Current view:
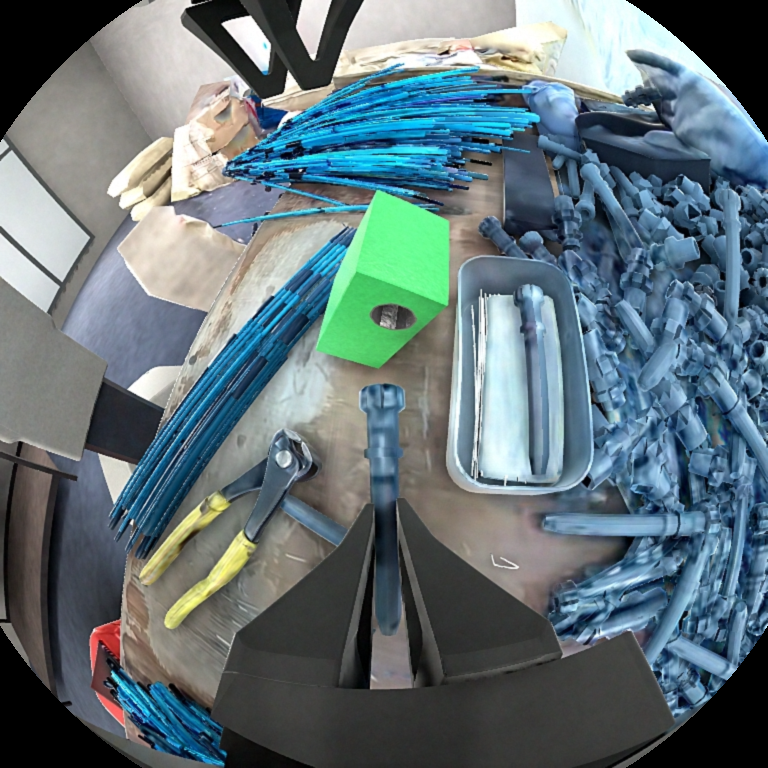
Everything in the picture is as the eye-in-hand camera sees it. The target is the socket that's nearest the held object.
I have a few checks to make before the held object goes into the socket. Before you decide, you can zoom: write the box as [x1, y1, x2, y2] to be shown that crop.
[180, 240, 490, 550]
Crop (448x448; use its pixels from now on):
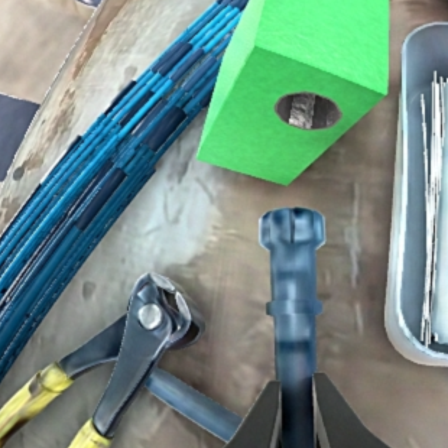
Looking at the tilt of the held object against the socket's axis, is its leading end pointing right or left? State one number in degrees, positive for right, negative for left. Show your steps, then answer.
Leading end at (291,214)
50 mm back along its center line: (297,400)
If it were straight, that would be at (265,400)
The difference has a component of 32.4 px right
At about 3.95 px/mm, that's 32.4 / 3.95 = 8.2 mm
Its back end leans asin(8.2 / 50) = 9° that way, so its leading end points left
Answer: -9
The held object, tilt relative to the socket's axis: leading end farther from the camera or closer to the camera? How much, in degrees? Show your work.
If it were straight, the held object would be seen about 69° from end-on
It's seen about 75° from end-on
Its back end leans 75 - 69 = 6° farther from the camera, so its leading end points closer to the camera
Answer: Closer, 6 degrees
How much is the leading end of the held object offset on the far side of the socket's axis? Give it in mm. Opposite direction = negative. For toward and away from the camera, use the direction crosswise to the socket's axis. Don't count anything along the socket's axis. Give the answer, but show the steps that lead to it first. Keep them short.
Leading end at (291,214), socket at (307,112)
Gap along the axis ≈ 31.0 mm
Pushed straight in, it lands at (305,119)
Its miss has a component of 7.3 px farther from the camera
Scale that way ≈ 1.83 px/mm
Offset = 7.3 / 1.83 = 4.0 mm
Answer: 4.0
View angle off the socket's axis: 56 degrees
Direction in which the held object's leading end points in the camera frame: [-0.03, -0.96, 0.28]
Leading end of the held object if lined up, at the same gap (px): (294,209)
